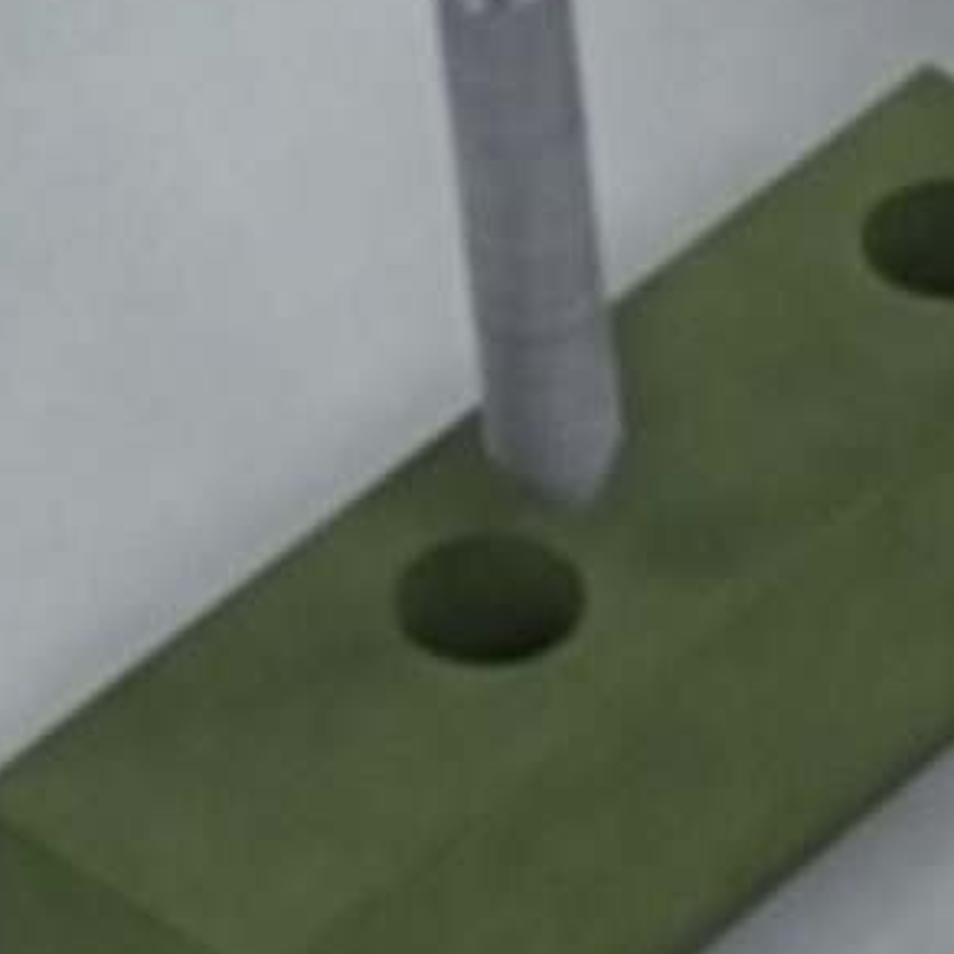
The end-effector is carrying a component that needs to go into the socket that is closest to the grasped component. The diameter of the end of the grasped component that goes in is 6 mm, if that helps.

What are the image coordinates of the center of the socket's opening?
(488, 599)
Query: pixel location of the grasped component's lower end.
(560, 491)
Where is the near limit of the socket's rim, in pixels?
(490, 667)
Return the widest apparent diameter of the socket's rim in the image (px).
197
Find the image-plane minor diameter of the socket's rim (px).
133
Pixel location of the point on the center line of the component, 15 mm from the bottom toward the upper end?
(530, 239)
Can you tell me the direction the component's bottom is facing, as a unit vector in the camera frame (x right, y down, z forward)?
[0.11, 0.75, 0.65]
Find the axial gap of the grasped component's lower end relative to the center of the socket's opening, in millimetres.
6.7
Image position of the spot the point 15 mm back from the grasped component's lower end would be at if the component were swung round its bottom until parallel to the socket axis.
(553, 236)
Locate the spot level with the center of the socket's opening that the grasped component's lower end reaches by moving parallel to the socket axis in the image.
(562, 601)
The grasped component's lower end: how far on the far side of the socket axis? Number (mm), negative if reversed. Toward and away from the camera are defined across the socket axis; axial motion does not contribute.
-0.2
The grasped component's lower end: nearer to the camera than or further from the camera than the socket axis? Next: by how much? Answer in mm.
0.2 mm nearer
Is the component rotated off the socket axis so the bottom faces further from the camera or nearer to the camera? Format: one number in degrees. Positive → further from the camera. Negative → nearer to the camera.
0
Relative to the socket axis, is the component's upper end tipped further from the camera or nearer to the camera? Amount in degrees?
0 degrees
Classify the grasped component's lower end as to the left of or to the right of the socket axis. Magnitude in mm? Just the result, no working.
3.3 mm right
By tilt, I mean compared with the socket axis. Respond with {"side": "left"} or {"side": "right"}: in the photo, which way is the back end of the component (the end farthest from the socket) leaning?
{"side": "left"}
